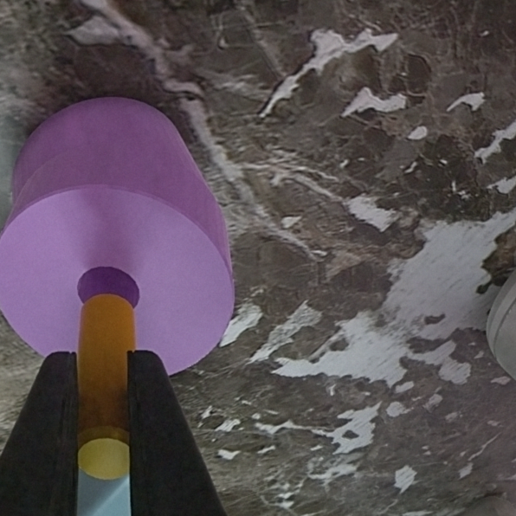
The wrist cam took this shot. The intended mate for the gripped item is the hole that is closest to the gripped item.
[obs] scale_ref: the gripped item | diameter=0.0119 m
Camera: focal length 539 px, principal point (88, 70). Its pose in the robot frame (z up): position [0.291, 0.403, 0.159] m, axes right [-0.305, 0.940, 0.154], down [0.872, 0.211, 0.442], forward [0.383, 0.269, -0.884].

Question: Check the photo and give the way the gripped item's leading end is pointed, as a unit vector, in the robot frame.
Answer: [0.06, 0.22, -0.97]

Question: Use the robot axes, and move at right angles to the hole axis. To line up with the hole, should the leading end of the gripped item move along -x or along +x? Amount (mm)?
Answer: +x, 2.0 mm

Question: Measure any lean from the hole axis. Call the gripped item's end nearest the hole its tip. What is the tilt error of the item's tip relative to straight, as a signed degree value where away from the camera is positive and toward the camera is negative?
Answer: +2.1°

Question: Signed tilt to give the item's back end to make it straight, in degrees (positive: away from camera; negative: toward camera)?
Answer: +2.1°

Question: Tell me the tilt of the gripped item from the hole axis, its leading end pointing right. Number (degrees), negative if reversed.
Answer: -6.7

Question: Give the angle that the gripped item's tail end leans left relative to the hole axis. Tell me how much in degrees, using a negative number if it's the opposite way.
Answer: -6.7

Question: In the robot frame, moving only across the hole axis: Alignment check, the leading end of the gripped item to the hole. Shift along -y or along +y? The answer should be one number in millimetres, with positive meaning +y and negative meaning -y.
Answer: -0.2

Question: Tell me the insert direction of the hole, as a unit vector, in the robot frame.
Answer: [0.00, 0.32, -0.95]

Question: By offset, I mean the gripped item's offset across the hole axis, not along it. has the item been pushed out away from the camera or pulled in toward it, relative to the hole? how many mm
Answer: pulled in toward the camera, 1.9 mm

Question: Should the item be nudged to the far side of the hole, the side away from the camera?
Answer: Yes

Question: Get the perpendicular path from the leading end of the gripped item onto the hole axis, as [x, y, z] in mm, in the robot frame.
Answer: [2.0, -0.2, -0.1]
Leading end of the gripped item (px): (107, 311)
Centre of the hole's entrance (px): (108, 291)
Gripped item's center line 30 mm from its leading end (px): (106, 447)
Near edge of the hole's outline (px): (112, 266)
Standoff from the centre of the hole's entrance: 7.9 mm
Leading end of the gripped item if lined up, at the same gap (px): (103, 317)
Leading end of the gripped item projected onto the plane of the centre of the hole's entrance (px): (111, 286)
